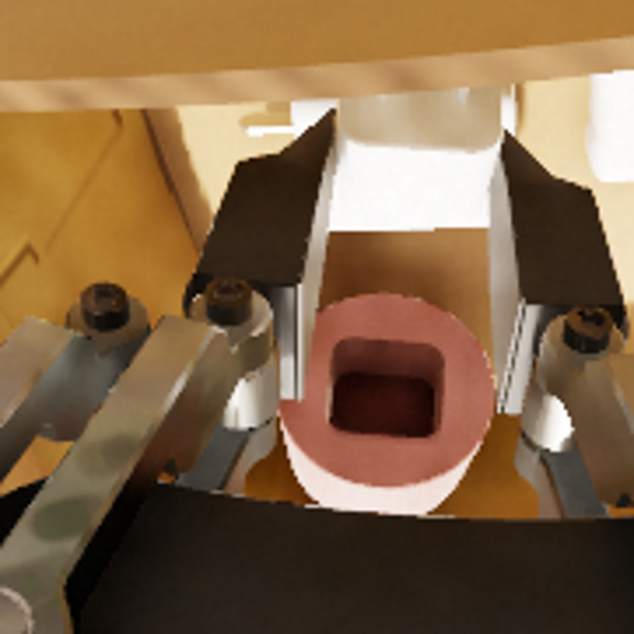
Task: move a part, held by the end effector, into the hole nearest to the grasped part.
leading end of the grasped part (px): [413, 166]
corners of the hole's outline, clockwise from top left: [333, 334], [445, 344], [441, 439], [322, 430]
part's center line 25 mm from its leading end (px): [420, 94]

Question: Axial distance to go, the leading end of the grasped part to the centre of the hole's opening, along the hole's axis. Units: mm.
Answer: Unclear from this far: roughly 59 to 81 mm. A closer look would settle it.
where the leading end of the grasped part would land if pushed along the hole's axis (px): [393, 318]

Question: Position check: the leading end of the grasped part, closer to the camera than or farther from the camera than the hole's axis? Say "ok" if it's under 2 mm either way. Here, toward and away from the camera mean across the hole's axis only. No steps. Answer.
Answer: farther

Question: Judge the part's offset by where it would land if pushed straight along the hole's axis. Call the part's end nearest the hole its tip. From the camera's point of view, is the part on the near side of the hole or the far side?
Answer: The far side.

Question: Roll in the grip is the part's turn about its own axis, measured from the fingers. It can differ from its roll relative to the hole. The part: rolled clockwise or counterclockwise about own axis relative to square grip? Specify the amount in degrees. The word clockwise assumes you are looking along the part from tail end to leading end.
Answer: counterclockwise, 1°

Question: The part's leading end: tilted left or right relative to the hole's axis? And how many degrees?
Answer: right, 1°

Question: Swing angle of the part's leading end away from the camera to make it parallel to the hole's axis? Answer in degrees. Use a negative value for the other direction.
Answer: -7
